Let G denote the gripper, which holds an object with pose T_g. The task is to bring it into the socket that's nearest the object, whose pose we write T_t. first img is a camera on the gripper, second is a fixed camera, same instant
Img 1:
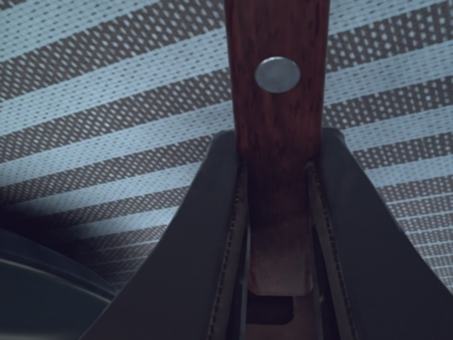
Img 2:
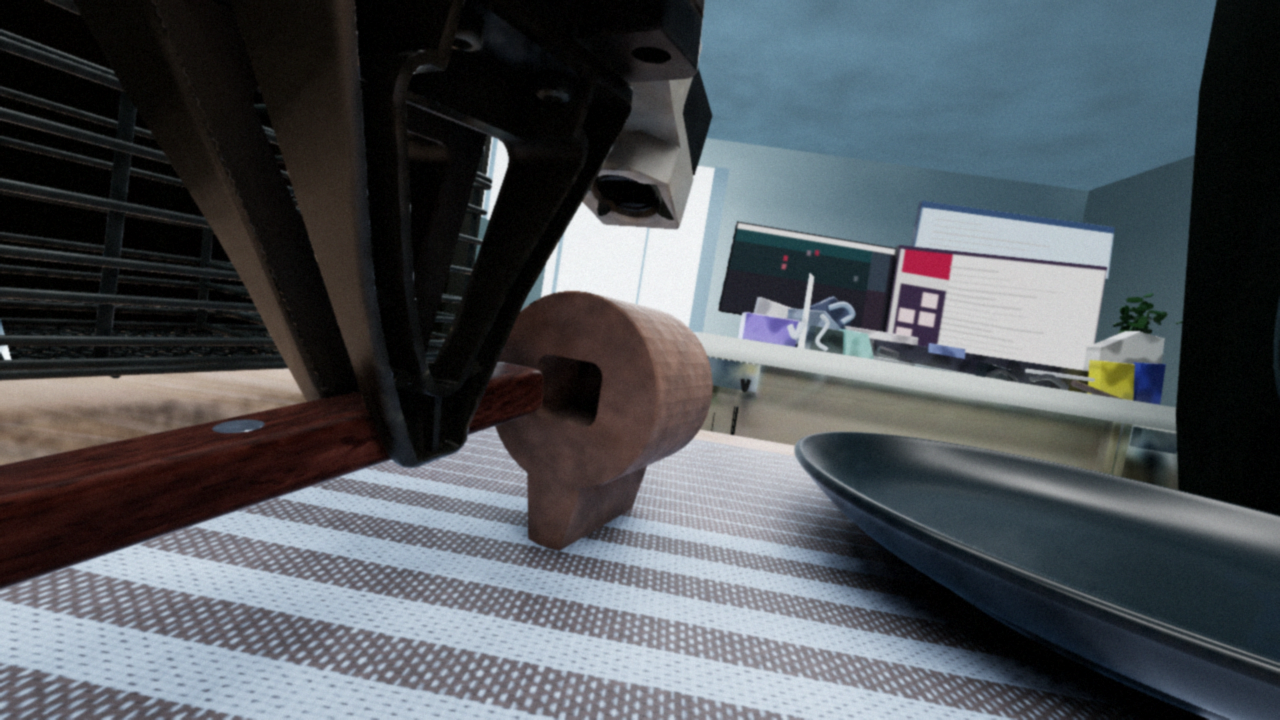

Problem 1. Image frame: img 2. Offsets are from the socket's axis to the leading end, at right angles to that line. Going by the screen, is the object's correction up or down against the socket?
The correction is down on the screen.
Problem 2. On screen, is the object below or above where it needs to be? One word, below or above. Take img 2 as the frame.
above
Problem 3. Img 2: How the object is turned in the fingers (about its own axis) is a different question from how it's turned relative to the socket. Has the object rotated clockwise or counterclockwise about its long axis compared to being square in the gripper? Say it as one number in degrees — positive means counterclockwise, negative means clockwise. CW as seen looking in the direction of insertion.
0
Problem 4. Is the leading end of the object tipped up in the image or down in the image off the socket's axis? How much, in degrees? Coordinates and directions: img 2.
8° up
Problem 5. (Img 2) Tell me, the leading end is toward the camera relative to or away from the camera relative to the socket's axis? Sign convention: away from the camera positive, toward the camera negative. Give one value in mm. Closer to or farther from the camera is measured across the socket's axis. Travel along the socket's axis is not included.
+5.8
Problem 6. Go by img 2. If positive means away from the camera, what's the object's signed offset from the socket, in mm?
+5.8 mm
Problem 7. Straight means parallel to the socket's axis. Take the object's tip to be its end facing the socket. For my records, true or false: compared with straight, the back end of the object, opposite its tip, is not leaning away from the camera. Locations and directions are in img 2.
False
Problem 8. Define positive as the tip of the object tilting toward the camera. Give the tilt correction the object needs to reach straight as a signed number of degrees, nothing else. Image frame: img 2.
-2
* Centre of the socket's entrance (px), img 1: (254, 290)
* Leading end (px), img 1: (279, 277)
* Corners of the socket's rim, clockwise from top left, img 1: (217, 257), (295, 259), (296, 325), (212, 322)
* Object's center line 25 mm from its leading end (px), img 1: (279, 213)
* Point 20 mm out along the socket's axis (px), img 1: (251, 258)
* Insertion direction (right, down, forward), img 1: [0.09, 0.54, 0.84]
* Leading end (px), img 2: (522, 385)
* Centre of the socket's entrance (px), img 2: (565, 390)
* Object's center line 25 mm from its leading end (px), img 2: (445, 406)
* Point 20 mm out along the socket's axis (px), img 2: (517, 394)
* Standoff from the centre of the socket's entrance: 10.5 mm
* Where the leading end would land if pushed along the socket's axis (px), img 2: (546, 383)
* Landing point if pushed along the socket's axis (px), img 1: (279, 292)
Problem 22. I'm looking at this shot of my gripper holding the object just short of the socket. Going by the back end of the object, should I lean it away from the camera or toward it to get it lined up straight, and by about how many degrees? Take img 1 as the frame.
Toward the camera, 8°
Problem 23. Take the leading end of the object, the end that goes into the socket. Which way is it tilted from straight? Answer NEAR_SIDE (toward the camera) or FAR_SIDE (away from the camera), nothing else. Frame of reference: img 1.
NEAR_SIDE
